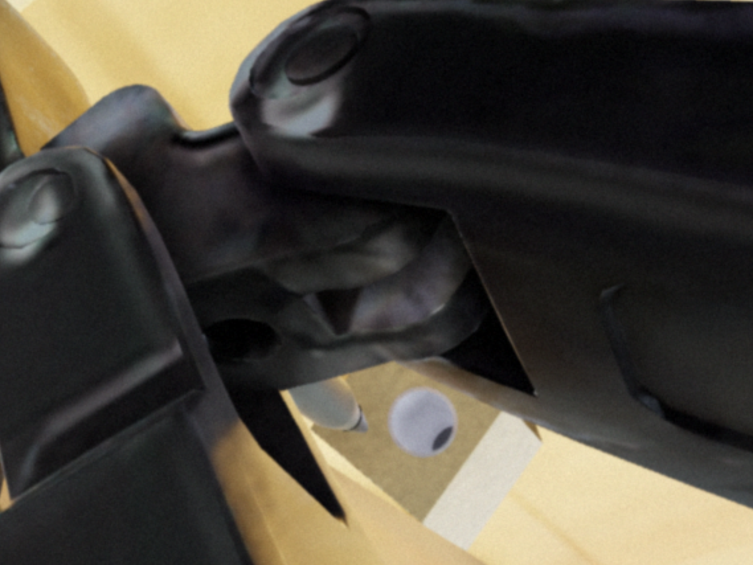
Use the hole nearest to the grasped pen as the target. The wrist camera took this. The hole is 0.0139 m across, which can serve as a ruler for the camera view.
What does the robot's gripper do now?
Move the grasped pen 0.0068 m right and 0.0059 m toward the top of the picture. Then guide it straight in.
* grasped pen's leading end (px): x=363, y=427
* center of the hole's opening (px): x=421, y=421
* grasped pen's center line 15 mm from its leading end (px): x=335, y=406
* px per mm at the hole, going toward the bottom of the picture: 4.5
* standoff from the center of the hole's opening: 0.0213 m
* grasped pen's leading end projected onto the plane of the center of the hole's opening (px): x=397, y=452
